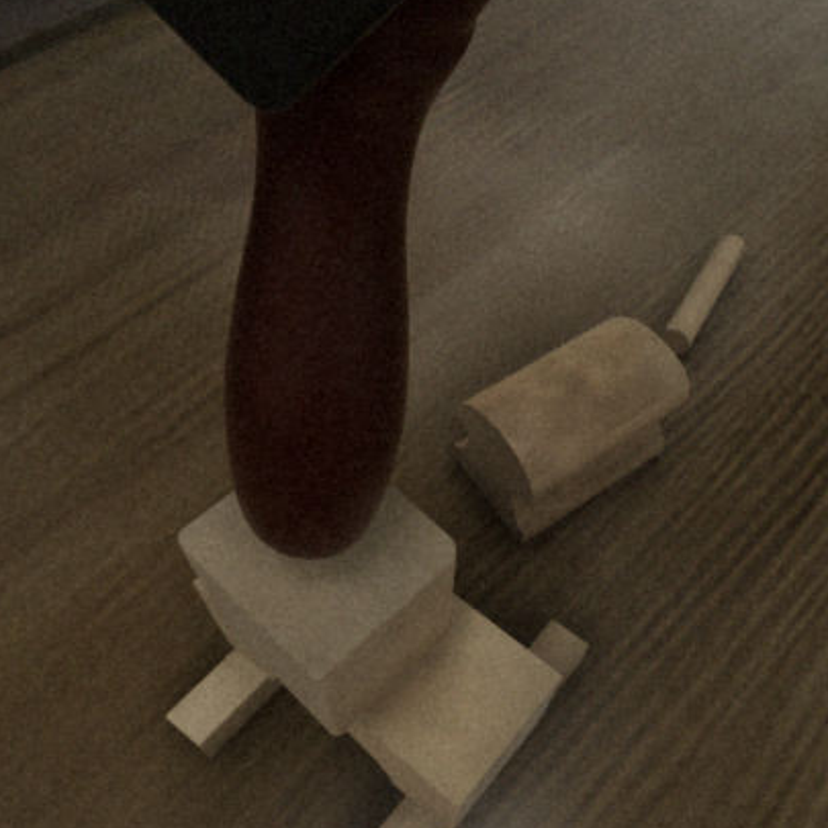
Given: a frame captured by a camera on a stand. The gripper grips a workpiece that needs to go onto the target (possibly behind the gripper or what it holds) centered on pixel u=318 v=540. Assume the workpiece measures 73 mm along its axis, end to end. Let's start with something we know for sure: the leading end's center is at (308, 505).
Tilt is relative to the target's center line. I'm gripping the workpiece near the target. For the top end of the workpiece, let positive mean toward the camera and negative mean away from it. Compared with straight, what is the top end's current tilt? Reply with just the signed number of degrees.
3
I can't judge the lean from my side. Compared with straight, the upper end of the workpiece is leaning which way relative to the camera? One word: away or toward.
toward
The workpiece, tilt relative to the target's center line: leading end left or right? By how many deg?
9° left
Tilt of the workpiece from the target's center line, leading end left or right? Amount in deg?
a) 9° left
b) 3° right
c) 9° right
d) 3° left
a
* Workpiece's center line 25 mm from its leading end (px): (319, 373)
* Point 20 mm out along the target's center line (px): (298, 454)
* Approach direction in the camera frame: [-0.07, 0.43, 0.90]
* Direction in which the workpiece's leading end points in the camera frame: [-0.23, 0.42, 0.88]
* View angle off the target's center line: 31°
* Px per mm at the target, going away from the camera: 6.2
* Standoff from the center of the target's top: 8.7 mm
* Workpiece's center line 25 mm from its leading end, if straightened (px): (276, 368)
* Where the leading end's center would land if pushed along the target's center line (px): (316, 539)
